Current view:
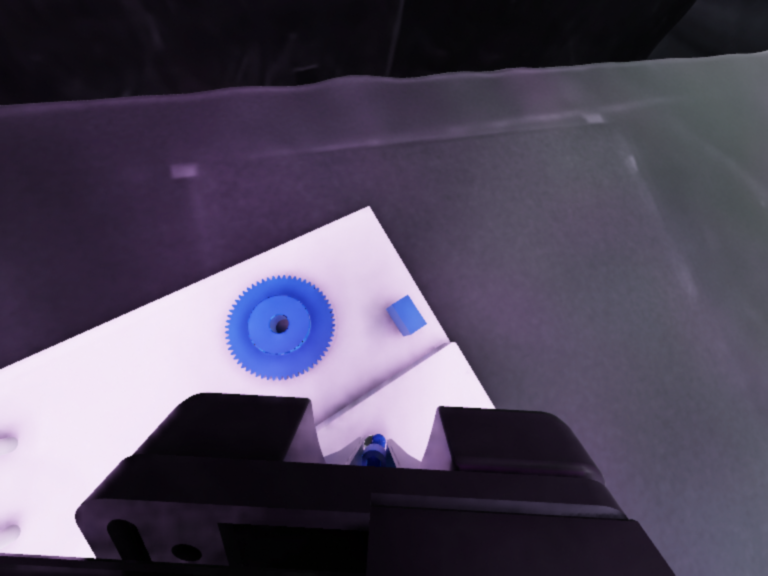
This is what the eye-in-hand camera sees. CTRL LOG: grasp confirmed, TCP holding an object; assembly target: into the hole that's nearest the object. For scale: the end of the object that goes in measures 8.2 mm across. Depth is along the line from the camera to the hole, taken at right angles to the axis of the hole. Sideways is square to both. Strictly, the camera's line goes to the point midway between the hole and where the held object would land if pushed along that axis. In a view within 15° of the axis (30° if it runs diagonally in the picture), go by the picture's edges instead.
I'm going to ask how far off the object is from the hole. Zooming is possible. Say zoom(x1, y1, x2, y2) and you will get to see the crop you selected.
zoom(320, 390, 420, 490)
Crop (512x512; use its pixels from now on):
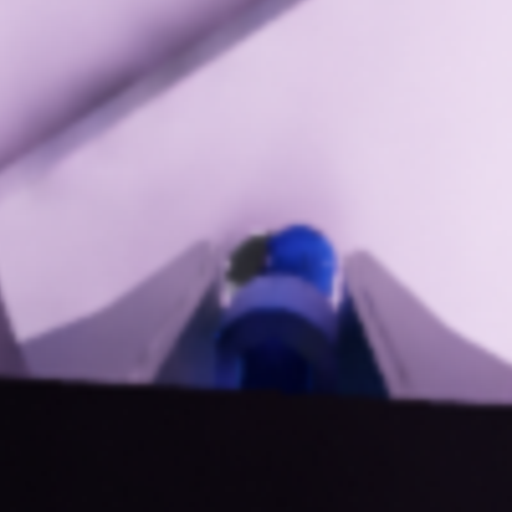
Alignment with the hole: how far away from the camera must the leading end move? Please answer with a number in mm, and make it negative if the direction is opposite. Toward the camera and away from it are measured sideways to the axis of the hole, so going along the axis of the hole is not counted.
0
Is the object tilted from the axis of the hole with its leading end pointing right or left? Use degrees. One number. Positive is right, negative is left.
15.9
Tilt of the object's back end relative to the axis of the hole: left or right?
Left
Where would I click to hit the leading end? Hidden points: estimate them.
(299, 263)
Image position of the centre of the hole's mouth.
(266, 278)
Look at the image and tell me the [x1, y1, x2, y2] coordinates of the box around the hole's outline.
[225, 233, 307, 323]
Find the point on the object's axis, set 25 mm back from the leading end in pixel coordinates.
(273, 367)
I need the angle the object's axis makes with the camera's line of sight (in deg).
20.7°
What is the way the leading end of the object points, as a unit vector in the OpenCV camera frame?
[0.08, 0.14, 0.99]
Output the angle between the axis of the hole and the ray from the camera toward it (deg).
17.7°
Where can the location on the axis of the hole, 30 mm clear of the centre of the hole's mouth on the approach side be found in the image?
(316, 375)
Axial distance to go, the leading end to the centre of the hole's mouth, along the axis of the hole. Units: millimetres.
3 mm
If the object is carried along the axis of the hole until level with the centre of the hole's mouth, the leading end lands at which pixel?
(295, 255)
